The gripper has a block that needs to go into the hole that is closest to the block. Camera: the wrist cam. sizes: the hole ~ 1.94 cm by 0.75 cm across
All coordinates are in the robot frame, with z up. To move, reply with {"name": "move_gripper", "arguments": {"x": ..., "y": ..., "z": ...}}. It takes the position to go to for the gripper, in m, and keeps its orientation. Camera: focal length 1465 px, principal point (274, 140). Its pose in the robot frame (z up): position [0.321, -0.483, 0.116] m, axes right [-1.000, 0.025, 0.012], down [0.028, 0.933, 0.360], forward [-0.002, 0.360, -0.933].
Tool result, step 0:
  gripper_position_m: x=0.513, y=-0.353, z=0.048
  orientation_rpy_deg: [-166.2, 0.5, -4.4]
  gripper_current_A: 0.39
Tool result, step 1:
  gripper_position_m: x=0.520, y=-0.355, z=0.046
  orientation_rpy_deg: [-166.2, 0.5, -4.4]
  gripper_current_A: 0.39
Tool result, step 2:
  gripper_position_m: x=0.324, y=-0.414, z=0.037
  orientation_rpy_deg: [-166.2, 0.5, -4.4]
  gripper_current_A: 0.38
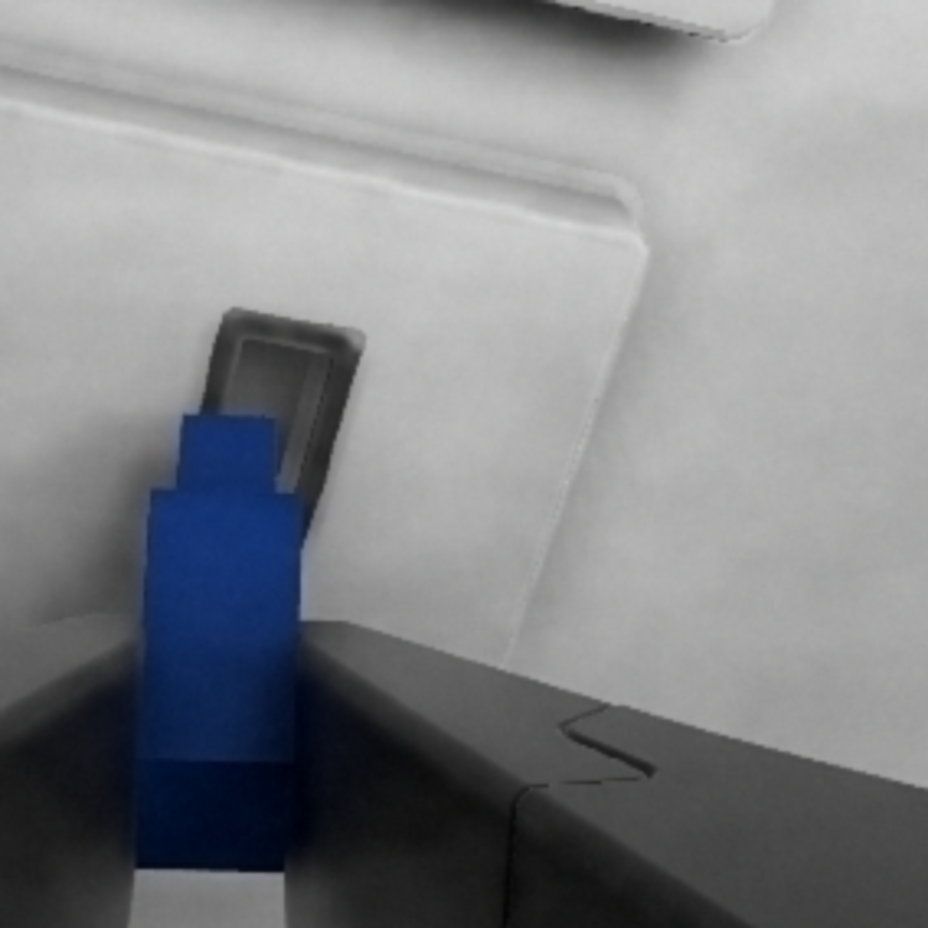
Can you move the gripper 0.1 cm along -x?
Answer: {"name": "move_gripper", "arguments": {"x": 0.323, "y": -0.414, "z": 0.037}}
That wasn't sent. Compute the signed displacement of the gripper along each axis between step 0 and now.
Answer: x=-0.189, y=-0.061, z=-0.011
